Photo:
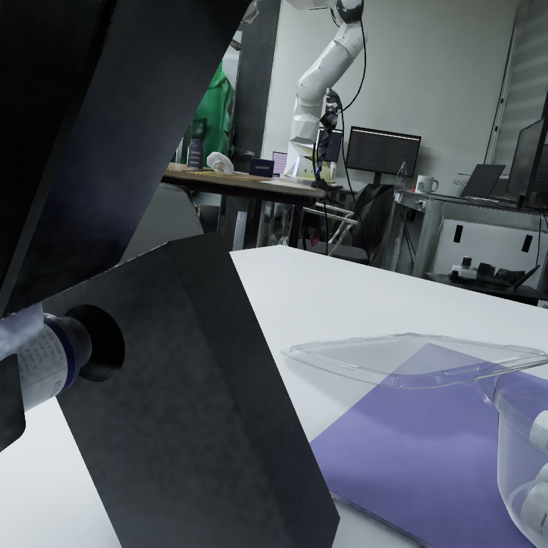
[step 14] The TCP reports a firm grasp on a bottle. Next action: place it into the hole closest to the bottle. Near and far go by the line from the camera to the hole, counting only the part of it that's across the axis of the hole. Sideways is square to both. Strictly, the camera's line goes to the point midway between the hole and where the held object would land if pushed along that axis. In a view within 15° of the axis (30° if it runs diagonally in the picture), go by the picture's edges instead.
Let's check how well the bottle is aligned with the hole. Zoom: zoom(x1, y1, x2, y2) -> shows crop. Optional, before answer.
zoom(0, 230, 170, 400)
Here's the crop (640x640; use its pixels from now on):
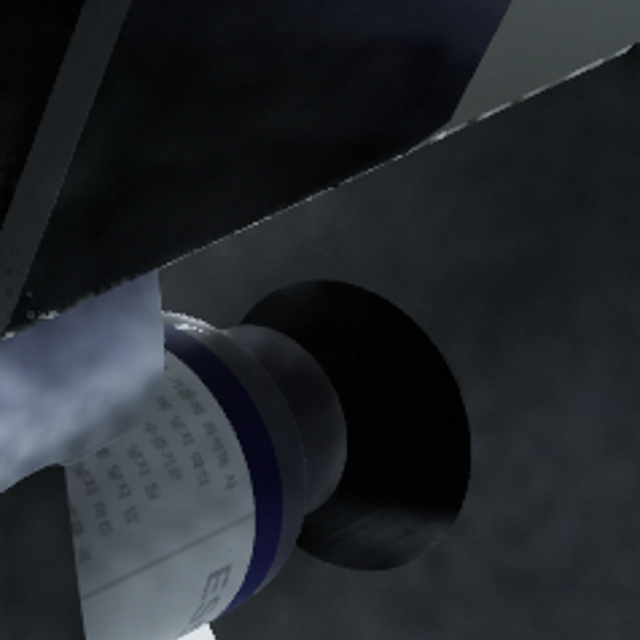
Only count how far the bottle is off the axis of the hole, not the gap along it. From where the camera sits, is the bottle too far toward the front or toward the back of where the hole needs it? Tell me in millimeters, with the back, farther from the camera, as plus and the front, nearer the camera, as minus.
+2 mm
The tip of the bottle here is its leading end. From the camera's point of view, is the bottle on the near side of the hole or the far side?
The far side.
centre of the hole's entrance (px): (342, 427)
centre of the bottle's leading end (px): (264, 422)
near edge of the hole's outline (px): (454, 378)
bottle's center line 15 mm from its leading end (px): (110, 488)
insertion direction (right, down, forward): [0.32, -0.18, 0.93]
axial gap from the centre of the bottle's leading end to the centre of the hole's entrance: 5 mm
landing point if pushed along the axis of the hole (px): (307, 404)
